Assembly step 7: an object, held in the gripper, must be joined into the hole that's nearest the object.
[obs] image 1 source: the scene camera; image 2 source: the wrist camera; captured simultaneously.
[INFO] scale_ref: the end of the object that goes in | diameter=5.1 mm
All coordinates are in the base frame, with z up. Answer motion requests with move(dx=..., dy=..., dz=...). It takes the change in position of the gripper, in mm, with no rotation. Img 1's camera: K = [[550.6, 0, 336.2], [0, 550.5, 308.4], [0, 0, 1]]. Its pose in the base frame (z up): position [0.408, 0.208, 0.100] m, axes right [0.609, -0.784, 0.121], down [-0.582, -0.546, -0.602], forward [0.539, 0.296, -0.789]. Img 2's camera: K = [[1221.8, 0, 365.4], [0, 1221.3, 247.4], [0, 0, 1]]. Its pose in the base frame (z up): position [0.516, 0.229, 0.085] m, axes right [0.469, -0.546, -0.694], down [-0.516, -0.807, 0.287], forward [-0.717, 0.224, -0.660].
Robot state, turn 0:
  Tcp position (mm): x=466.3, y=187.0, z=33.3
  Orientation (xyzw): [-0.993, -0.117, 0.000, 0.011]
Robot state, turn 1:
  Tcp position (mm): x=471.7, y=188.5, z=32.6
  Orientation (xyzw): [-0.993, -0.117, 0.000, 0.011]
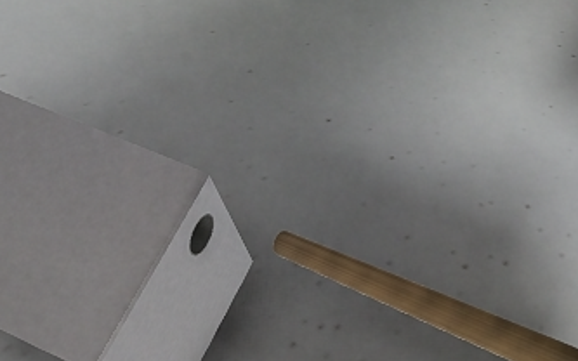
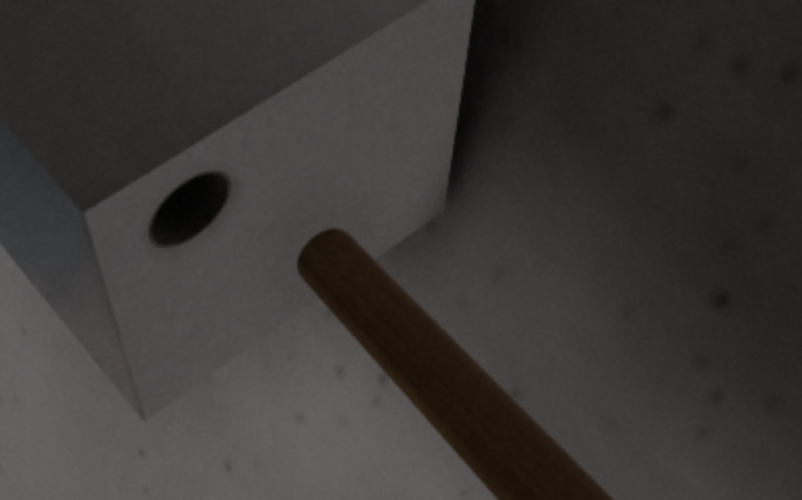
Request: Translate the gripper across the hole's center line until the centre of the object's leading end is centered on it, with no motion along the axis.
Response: move(dx=-5.6, dy=-1.4, dz=0.9)
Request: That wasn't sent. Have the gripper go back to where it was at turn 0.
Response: move(dx=-5.4, dy=-1.5, dz=0.7)
